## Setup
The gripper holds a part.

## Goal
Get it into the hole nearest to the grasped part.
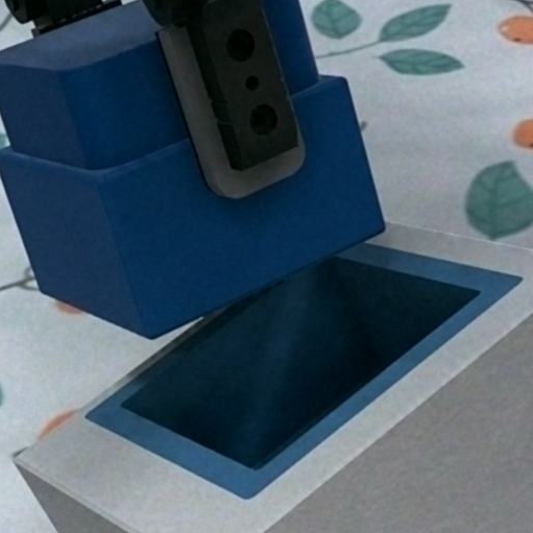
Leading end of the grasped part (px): x=208, y=264
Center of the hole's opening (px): x=292, y=351
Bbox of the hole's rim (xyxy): [117, 252, 483, 471]
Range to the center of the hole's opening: 36.7 cm
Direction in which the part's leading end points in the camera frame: [0.27, 0.90, 0.35]
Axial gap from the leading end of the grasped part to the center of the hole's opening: 16 mm
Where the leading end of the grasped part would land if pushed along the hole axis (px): x=237, y=319
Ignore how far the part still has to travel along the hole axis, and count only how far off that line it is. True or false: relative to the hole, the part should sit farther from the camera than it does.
False
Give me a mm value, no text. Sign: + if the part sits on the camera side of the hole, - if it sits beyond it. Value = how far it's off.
-29
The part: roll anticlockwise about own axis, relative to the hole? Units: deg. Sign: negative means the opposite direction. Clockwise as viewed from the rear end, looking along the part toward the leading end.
-1
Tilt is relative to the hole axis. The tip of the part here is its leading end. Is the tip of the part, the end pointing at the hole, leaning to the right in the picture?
No
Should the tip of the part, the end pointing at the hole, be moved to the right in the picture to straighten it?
Yes
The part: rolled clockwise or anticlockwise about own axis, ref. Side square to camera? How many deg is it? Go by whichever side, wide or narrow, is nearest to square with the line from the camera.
Anticlockwise, 23°
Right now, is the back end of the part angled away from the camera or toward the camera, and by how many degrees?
Away from the camera, 4 degrees
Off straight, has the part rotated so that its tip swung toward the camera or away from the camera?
Toward the camera
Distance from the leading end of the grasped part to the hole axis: 30 mm
